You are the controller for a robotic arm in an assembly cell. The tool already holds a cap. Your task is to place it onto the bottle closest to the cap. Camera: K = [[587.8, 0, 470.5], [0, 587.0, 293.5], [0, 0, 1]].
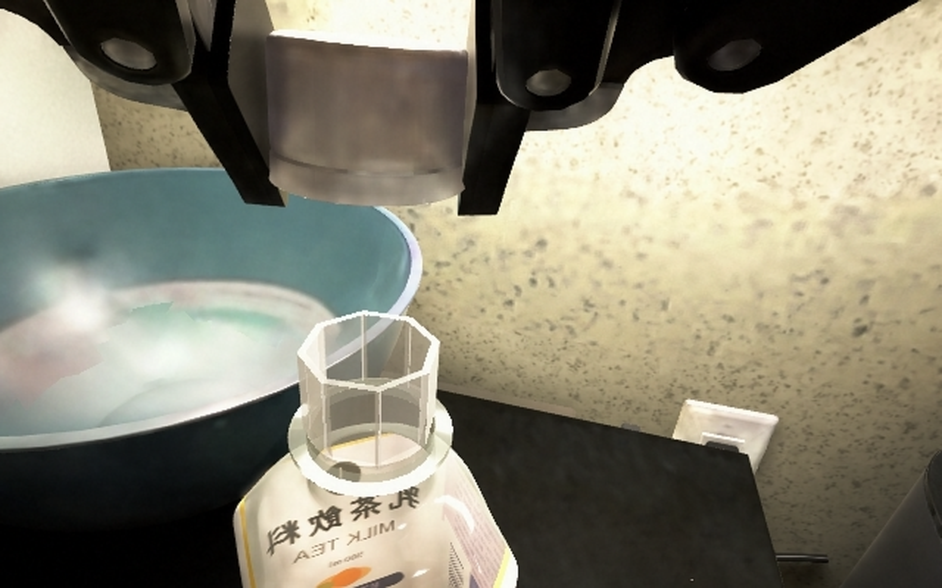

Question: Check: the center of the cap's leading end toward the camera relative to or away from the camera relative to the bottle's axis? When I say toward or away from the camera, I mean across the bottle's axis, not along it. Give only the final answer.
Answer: Away

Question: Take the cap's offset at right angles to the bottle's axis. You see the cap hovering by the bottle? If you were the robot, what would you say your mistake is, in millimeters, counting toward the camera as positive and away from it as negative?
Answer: -2.2 mm

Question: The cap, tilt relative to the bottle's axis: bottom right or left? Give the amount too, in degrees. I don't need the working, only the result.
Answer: 1° left

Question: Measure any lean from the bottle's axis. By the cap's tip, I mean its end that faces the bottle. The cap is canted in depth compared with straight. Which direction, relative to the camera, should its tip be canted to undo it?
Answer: Away from the camera

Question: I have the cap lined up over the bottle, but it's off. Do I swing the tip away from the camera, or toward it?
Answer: Away from the camera.

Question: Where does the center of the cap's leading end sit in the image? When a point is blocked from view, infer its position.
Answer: (370, 182)

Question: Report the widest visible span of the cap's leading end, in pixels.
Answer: 197

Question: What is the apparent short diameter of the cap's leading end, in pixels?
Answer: 43

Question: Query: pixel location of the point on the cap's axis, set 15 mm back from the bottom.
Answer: (371, 87)

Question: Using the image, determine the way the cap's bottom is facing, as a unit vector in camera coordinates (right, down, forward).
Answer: [-0.08, 0.92, 0.39]

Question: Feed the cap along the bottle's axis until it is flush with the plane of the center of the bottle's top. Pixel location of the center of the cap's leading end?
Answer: (371, 340)
